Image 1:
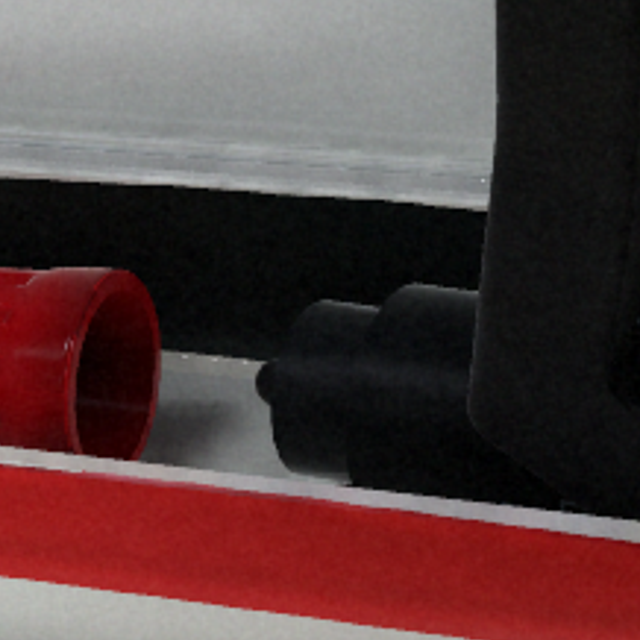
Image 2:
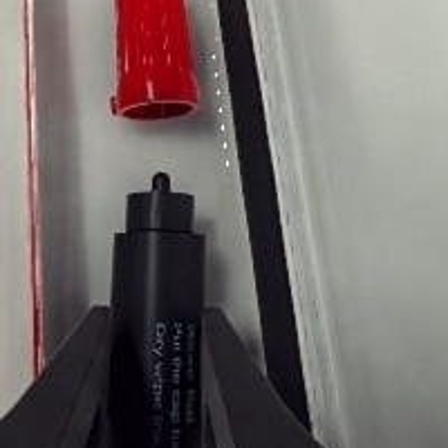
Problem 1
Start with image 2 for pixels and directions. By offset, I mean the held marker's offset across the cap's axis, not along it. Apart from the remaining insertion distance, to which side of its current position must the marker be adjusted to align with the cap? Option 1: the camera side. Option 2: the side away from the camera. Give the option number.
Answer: 2

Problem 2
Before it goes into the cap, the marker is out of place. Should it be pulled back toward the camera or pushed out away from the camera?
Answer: Pushed out

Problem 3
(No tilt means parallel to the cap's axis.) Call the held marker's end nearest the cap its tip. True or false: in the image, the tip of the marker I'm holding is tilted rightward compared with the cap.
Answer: True

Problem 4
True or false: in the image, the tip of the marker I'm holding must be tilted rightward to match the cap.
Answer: False

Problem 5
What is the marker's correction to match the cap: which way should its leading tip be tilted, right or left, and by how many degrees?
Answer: Left, 6 degrees

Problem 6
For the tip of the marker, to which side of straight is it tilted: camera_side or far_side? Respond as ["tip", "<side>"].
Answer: ["tip", "far_side"]

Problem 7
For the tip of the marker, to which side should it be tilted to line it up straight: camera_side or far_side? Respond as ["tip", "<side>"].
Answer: ["tip", "camera_side"]
